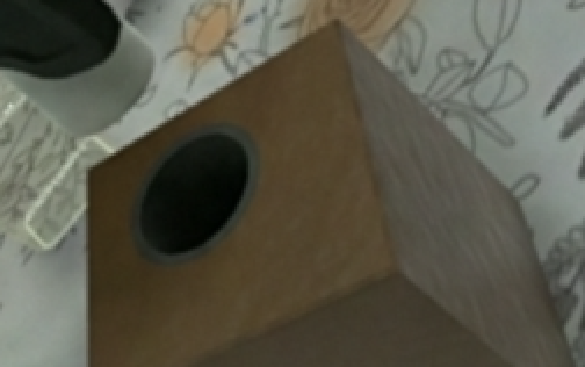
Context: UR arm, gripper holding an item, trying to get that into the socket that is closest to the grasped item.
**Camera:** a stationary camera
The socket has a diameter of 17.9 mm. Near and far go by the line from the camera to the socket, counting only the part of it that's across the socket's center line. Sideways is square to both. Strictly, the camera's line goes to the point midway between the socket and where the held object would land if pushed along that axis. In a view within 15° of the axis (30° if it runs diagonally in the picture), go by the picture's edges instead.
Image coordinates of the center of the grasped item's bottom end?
(111, 92)
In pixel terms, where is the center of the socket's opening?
(192, 192)
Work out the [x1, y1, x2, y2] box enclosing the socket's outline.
[139, 133, 249, 254]
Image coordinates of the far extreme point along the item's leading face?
(89, 76)
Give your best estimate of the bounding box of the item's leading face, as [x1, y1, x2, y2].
[66, 44, 159, 141]
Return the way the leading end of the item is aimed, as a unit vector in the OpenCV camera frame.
[0.67, 0.59, 0.45]
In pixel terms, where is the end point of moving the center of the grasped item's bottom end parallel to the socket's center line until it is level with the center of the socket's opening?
(189, 154)
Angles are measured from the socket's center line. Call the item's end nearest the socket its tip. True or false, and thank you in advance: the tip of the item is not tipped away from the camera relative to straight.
True
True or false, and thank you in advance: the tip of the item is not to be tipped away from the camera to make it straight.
False
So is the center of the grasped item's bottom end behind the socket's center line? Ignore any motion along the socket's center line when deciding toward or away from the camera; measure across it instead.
Yes
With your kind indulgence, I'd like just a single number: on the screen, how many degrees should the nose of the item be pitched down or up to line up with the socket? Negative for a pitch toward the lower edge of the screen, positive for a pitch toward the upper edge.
+4°
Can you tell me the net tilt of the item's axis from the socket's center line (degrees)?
6°
